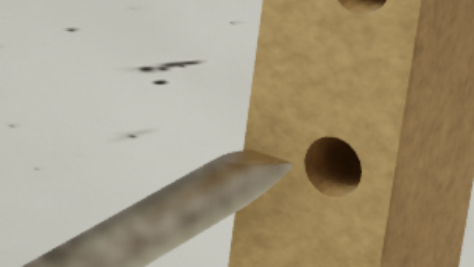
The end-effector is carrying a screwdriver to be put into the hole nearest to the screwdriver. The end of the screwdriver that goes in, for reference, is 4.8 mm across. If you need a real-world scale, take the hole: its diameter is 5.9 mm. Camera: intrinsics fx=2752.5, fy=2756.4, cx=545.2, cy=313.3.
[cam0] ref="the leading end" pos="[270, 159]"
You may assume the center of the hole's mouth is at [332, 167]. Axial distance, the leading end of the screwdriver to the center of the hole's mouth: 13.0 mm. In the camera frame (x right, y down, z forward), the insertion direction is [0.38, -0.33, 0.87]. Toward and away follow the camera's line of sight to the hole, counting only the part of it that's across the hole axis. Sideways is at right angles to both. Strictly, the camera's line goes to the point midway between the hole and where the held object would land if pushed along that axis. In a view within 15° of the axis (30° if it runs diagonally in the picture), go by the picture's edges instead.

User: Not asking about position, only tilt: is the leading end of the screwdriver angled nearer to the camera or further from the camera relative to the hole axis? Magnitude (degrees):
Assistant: 0°
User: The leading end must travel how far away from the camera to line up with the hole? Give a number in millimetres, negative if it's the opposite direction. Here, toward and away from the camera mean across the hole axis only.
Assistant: 3.0
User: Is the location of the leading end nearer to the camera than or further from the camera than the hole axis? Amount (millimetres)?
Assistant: 3.0 mm nearer
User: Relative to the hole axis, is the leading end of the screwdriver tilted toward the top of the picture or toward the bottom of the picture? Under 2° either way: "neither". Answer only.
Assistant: neither
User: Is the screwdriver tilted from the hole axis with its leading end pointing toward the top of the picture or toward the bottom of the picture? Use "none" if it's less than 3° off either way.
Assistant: none
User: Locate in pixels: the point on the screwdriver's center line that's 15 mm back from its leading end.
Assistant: [186, 207]
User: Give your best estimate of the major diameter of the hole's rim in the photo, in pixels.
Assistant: 64
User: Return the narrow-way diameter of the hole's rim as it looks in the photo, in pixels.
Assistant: 54
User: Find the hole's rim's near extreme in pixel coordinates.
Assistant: [356, 153]
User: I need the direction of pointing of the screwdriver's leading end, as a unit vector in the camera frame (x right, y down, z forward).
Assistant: [0.38, -0.32, 0.87]
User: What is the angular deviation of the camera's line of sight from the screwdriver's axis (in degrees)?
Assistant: 33
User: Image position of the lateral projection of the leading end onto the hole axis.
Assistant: [267, 208]
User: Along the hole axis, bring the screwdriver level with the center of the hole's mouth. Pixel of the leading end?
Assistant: [336, 119]
